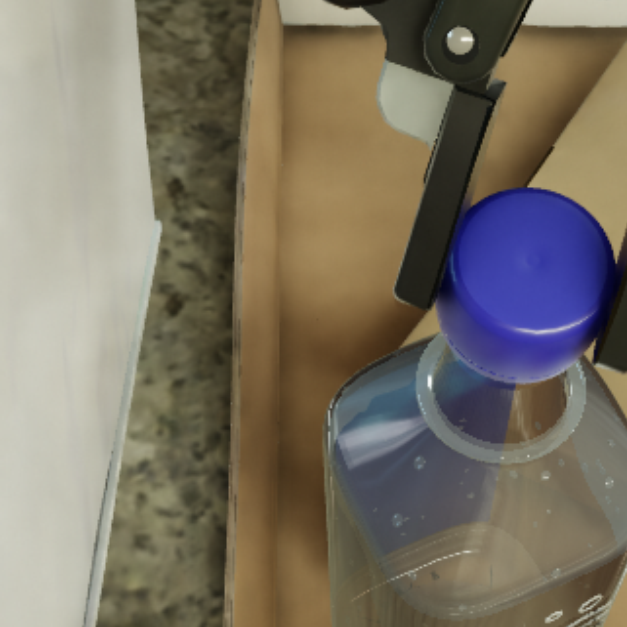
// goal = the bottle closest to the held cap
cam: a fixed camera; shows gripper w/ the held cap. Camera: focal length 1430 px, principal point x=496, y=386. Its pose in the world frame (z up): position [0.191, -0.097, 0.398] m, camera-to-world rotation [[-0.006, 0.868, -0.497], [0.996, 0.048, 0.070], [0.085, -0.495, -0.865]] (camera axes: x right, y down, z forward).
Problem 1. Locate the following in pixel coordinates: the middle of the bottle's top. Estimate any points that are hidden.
x=510, y=335
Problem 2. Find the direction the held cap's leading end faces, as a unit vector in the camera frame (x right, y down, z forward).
[-0.12, 0.33, 0.94]
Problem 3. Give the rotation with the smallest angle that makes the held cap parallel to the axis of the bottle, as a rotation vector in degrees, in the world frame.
[2, -10, 0]
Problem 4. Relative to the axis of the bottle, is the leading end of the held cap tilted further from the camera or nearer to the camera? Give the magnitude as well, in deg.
9.8° further
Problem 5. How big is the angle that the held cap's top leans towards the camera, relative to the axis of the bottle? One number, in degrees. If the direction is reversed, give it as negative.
9.8
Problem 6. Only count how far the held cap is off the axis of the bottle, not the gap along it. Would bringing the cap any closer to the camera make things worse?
No
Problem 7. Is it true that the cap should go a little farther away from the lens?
No
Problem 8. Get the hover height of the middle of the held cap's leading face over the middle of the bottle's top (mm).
4.5
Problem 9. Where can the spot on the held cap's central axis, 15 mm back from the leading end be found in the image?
x=527, y=276
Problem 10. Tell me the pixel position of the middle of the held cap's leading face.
x=515, y=309
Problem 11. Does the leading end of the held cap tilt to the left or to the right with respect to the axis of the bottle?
left
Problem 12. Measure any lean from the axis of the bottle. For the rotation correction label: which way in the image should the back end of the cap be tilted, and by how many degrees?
Left, 3.7°
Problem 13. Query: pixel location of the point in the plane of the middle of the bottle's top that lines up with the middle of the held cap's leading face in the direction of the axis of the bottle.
x=513, y=323
